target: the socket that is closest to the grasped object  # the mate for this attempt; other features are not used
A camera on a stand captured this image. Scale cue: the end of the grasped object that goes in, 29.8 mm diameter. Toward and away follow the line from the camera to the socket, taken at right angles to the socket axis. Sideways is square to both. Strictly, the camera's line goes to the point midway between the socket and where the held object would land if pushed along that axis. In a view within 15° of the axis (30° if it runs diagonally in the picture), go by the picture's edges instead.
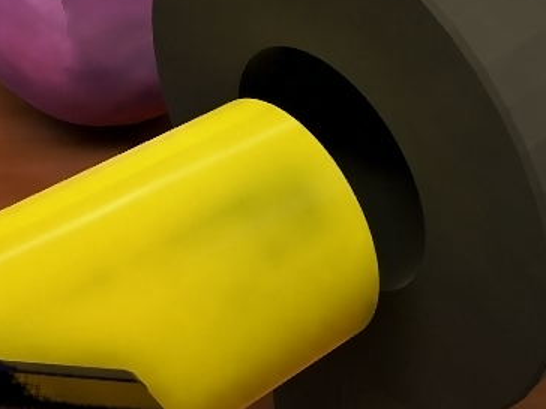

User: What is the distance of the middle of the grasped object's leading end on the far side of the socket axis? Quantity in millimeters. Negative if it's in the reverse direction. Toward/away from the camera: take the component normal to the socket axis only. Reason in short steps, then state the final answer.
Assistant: Leading end at [292, 217], socket at [326, 172]
Gap along the axis ≈ 5.2 mm
Pushed straight in, it lands at [326, 196]
Its miss has a component of 13.0 px farther from the camera
Scale that way ≈ 4.32 px/mm
Offset = 13.0 / 4.32 = 3.0 mm
=> +3.0

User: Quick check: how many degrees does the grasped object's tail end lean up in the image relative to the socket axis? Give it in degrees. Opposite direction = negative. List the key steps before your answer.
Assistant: Leading end at [292, 217]
30 mm back along its center line: [55, 350]
If it were straight, that would be at [63, 364]
The difference has a component of 16.1 px up in the image
At about 10.13 px/mm, that's 16.1 / 10.13 = 1.6 mm
Its tail end leans asin(1.6 / 30) = 3° that way, so its leading end points down in the image
=> +3

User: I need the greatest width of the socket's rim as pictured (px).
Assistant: 275

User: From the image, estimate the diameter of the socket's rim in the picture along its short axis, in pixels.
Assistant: 138

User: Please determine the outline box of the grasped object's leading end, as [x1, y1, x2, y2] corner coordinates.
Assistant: [213, 96, 381, 334]

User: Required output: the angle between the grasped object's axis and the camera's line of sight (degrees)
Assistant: 62

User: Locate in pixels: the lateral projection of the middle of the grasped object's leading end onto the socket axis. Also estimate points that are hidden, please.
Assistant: [291, 193]
